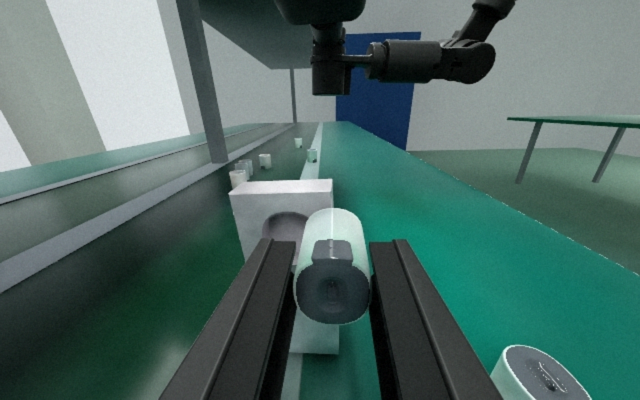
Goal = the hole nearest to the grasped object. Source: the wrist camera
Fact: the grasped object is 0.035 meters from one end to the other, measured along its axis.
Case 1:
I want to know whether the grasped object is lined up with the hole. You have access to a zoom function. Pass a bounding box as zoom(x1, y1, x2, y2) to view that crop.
zoom(170, 70, 460, 360)
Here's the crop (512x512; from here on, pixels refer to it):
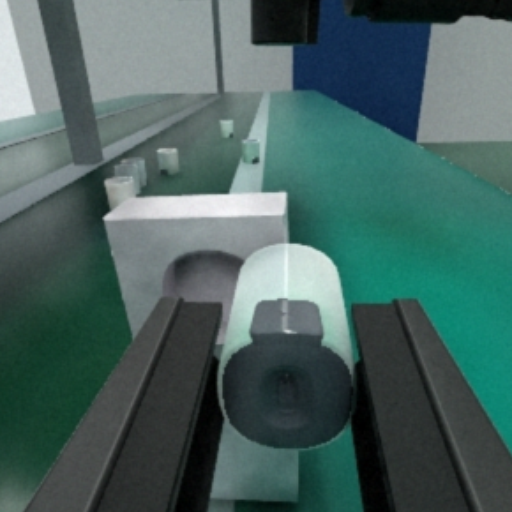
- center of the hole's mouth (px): (212, 299)
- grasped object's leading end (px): (288, 293)
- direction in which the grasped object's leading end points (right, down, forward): [0.07, -0.39, 0.92]
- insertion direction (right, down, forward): [0.08, -0.39, 0.92]
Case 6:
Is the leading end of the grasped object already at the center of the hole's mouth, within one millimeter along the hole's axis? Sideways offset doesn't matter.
yes
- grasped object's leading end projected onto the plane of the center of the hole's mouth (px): (288, 293)
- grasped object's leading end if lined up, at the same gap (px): (212, 300)
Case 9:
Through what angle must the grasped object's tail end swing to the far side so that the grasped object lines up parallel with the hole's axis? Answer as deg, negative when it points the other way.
0
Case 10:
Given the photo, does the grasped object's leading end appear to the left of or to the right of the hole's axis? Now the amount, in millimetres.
19.8 mm right
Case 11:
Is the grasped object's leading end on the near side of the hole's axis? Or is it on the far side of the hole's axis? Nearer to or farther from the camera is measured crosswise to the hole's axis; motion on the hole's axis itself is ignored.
near side
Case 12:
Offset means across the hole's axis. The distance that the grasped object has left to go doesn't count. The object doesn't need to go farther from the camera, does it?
Yes, it does.
